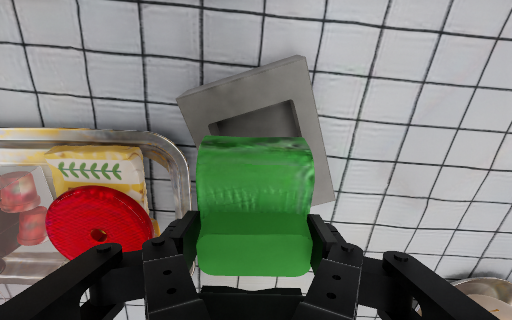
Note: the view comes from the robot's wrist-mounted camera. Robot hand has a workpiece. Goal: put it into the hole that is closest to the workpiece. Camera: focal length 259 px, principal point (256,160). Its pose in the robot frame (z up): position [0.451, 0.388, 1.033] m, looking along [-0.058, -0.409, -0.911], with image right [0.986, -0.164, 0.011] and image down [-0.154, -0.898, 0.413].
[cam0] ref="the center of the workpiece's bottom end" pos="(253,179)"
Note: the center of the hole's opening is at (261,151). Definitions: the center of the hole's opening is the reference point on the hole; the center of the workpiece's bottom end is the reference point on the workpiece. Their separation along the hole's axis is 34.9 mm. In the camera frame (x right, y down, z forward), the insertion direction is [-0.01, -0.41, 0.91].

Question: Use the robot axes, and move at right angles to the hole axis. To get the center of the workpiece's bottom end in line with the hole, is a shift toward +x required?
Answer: Yes
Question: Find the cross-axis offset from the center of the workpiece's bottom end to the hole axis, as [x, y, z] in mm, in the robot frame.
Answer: [7.7, 5.5, 0.0]
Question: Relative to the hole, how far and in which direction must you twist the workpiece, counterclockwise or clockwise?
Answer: Twist it 18.3° counterclockwise.
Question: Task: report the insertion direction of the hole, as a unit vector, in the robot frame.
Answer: [0.00, 0.00, -1.00]
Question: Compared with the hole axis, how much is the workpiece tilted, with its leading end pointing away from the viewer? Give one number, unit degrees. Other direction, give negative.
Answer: 0.9
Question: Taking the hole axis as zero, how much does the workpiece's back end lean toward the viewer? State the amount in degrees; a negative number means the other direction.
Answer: 0.9
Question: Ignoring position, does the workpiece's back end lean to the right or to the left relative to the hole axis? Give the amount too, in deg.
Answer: 0.7 degrees left
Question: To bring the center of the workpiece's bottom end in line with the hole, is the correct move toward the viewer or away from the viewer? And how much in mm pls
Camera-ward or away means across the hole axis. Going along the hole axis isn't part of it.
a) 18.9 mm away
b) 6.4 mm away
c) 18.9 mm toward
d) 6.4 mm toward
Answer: d
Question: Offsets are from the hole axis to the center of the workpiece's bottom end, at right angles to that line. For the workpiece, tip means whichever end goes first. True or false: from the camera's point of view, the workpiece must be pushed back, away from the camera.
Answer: False
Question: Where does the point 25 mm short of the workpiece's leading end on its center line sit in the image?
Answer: (252,199)
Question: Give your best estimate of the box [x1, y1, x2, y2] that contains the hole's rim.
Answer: [206, 98, 311, 196]
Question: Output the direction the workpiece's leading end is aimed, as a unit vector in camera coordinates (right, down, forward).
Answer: [0.00, -0.40, 0.92]
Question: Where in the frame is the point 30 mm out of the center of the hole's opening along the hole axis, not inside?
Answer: (262,167)
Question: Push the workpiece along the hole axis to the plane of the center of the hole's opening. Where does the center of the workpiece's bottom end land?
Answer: (253,159)
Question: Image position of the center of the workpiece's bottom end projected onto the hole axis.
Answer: (263,171)
